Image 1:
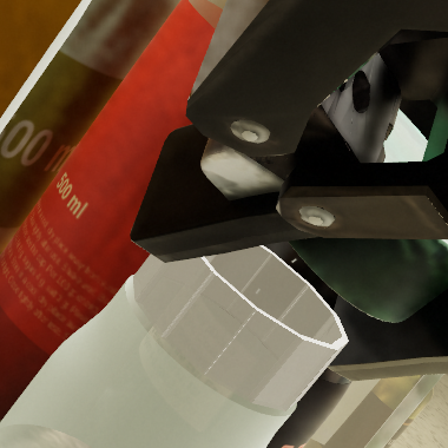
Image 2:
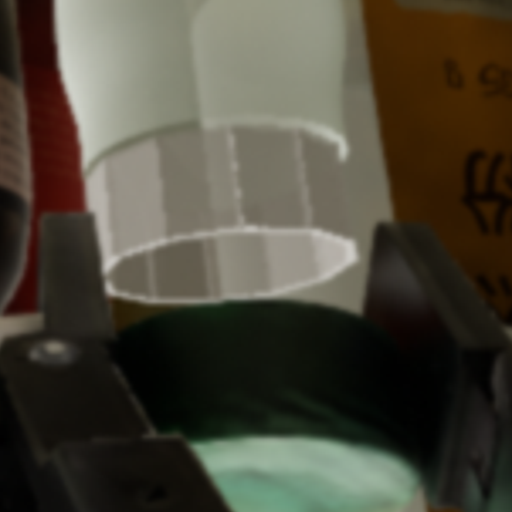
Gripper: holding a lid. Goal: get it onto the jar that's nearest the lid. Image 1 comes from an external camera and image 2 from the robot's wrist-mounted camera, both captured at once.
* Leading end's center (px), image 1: (327, 221)
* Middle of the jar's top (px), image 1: (265, 278)
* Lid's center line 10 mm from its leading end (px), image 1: (371, 184)
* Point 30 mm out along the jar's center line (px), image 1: (374, 142)
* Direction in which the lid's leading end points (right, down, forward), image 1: [-0.71, 0.59, 0.38]
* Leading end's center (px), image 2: (240, 372)
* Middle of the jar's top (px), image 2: (225, 268)
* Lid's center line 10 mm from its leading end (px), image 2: (247, 444)
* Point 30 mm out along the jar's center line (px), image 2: (252, 491)
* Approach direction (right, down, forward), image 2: [-0.07, -0.93, 0.35]
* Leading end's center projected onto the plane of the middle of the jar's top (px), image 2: (226, 262)
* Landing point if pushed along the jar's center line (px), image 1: (272, 289)
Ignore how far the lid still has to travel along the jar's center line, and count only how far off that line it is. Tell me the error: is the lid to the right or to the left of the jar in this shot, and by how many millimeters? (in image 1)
To the right, 2 millimeters
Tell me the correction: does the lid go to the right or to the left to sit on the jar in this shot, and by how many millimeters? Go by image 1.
To the left, 2 millimeters
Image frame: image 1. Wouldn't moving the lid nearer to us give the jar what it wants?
No
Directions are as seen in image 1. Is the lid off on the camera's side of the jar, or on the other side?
the camera's side
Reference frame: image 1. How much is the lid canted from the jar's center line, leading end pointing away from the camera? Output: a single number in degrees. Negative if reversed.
9.3
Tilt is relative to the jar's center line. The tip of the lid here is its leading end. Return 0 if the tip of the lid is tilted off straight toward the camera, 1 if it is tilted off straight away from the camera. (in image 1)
1
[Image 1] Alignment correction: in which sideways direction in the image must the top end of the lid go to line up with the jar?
Left
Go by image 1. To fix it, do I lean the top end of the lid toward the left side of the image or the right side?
Left side
